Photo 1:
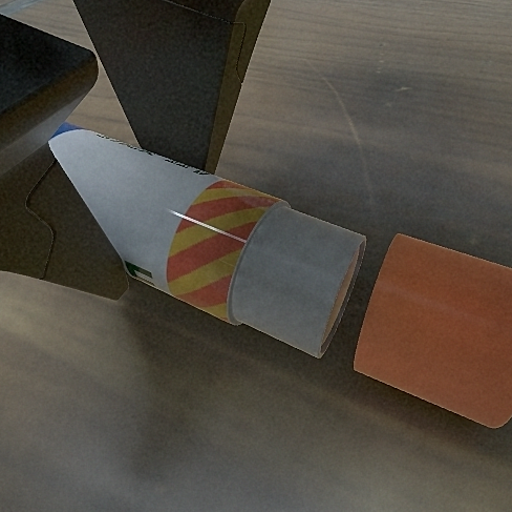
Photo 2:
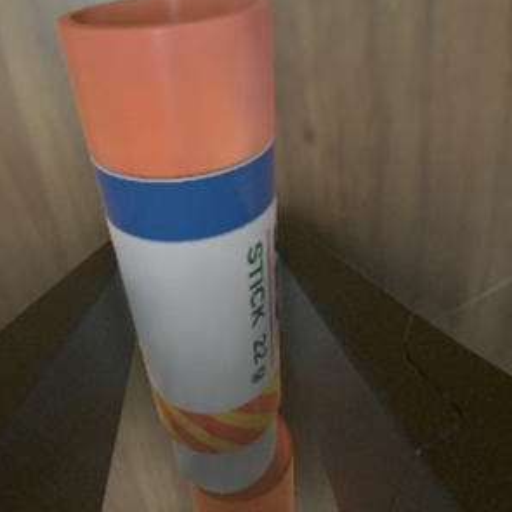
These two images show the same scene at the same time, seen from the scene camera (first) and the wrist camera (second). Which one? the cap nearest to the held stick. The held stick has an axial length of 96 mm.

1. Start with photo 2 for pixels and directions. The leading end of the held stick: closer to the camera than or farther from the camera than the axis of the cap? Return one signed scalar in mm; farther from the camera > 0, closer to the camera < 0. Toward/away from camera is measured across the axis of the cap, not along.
-1.8
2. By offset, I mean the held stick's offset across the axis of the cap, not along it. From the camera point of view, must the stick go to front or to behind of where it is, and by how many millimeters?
To behind, 1.8 mm
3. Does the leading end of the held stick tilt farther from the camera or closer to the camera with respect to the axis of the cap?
Farther
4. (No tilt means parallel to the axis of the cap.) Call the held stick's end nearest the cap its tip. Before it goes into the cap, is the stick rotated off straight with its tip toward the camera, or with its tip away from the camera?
It's rotated with its tip away from the camera.
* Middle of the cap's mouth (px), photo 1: [377, 300]
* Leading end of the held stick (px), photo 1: [344, 296]
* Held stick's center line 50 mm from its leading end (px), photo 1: [138, 210]
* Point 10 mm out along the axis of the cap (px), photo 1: [330, 282]
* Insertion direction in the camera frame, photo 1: [0.90, 0.27, -0.33]
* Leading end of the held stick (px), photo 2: [225, 437]
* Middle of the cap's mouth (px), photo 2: [237, 444]
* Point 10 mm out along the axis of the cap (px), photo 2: [234, 418]
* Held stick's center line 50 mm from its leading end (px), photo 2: [203, 281]
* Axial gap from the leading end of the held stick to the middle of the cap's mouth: 5.9 mm
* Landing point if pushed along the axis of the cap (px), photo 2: [227, 453]
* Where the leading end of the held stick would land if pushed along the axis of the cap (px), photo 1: [373, 307]
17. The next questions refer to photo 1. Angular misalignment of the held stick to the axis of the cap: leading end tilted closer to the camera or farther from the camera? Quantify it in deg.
Farther, 4 degrees
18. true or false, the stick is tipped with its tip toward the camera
false
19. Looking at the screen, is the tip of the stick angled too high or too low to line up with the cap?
Too low
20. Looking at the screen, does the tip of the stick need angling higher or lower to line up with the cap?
Higher
